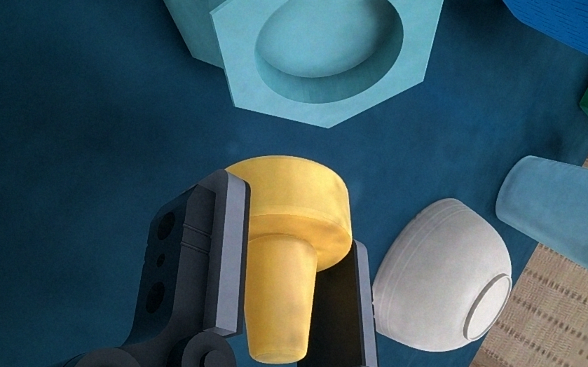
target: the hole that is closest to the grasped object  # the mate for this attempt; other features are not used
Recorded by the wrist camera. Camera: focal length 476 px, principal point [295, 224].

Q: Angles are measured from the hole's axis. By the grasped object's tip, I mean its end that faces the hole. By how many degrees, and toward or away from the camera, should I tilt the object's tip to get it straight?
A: 3 degrees, toward the camera.
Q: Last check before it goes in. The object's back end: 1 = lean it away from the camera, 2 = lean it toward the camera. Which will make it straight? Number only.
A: 1
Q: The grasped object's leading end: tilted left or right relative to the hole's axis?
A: Right
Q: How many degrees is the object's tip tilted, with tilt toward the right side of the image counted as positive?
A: 5°
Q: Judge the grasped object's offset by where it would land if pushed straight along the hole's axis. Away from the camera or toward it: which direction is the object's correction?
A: Toward the camera.
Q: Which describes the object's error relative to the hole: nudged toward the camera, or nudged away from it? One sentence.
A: It's nudged away from the camera.
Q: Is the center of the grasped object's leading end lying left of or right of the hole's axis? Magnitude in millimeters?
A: Left, 20.4 mm
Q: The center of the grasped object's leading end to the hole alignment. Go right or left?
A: Right
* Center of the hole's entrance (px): [328, 52]
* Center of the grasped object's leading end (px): [277, 195]
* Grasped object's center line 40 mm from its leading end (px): [278, 337]
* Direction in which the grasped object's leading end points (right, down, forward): [-0.02, -0.87, 0.49]
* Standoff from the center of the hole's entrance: 34.1 mm
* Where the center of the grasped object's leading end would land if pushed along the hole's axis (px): [266, 101]
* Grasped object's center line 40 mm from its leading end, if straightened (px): [294, 337]
